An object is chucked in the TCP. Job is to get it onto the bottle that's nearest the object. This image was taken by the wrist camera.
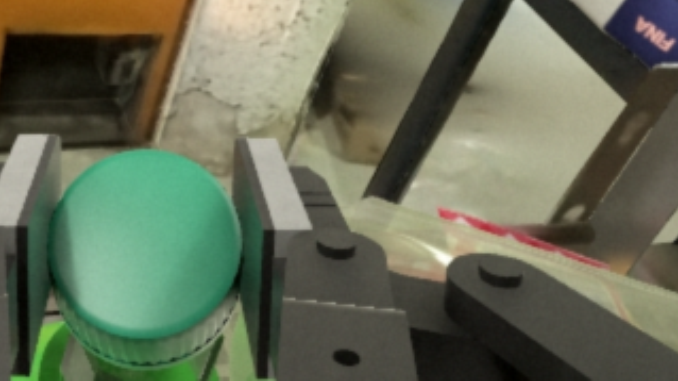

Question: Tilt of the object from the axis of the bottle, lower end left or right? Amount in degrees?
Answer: Right, 6.6 degrees
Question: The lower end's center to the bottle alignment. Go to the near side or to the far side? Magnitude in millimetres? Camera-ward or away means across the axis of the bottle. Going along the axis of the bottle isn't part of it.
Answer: Near side, 4.4 mm
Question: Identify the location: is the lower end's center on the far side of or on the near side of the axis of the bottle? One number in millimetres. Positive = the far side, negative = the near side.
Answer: +4.4
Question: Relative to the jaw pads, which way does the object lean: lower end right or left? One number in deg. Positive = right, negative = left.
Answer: +1.7
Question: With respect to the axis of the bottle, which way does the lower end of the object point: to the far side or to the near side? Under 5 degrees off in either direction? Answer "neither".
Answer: Far side
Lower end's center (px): (147, 271)
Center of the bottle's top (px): (150, 329)
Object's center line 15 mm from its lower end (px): (145, 239)
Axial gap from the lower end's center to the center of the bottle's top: 8.1 mm
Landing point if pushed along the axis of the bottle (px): (137, 302)
